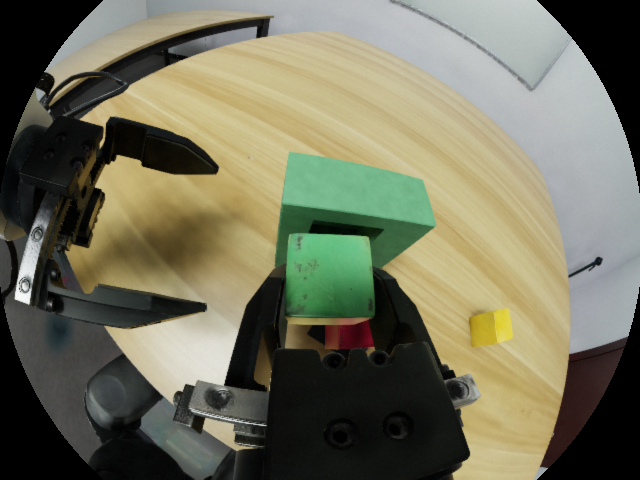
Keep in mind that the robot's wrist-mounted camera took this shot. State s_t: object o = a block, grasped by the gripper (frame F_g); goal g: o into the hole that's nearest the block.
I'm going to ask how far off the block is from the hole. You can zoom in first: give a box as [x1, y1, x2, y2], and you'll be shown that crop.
[190, 70, 450, 330]
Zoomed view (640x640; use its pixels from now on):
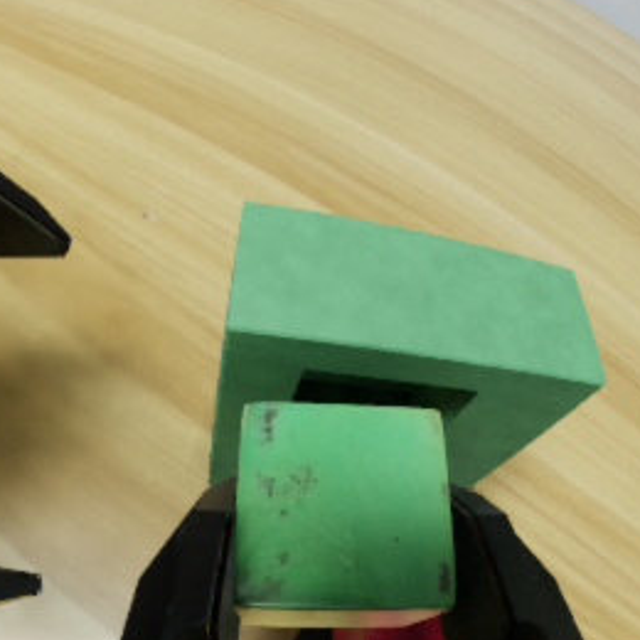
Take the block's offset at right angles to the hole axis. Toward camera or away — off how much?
17.9 mm toward the camera.
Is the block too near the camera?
Yes
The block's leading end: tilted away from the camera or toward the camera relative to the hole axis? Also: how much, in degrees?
0°
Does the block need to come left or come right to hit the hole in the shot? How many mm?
Right, 8.8 mm
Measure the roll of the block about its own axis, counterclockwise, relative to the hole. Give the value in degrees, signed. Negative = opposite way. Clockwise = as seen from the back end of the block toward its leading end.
8
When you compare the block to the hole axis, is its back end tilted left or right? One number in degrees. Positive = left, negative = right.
0
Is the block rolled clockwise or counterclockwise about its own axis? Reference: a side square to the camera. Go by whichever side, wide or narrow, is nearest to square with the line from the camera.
clockwise
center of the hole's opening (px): (369, 421)
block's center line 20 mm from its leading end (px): (334, 529)
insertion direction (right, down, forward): [0.00, -0.90, 0.44]
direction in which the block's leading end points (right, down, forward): [0.00, -0.90, 0.44]
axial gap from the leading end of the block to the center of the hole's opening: 14.2 mm
